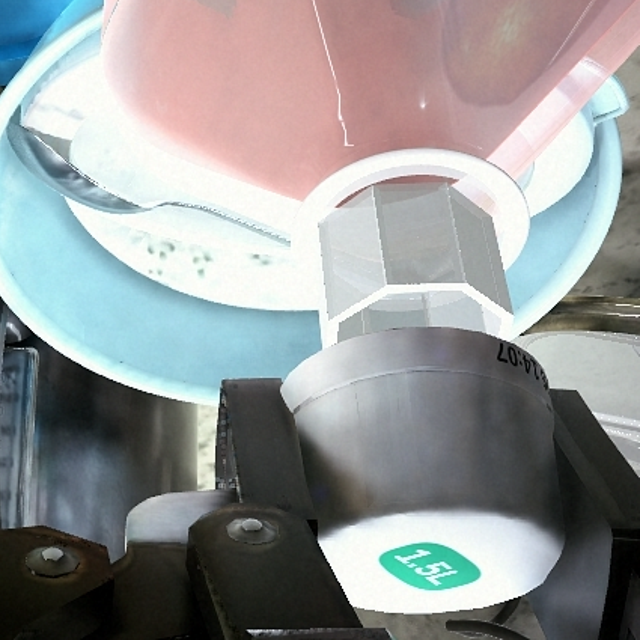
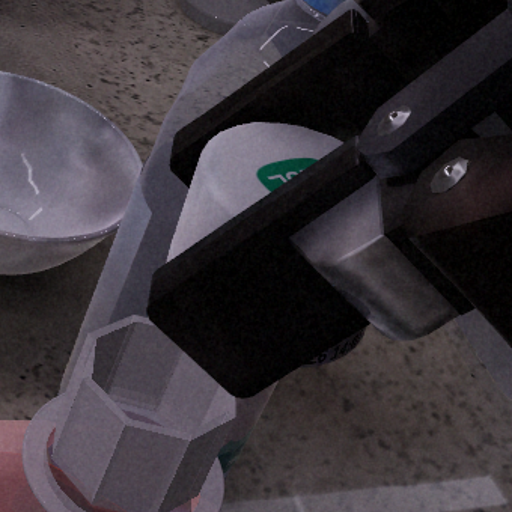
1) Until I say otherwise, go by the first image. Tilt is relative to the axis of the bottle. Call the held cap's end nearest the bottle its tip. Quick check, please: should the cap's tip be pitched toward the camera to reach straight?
No

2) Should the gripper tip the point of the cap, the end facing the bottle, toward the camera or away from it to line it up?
Away from it

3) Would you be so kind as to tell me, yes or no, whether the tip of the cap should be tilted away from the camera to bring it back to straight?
Yes

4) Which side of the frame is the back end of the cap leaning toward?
Left

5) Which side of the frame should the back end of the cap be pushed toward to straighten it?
Right

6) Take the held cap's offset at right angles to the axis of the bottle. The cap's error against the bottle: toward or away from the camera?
Toward

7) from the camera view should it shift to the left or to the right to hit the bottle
to the right

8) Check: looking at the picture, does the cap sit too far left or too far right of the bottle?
Too far left
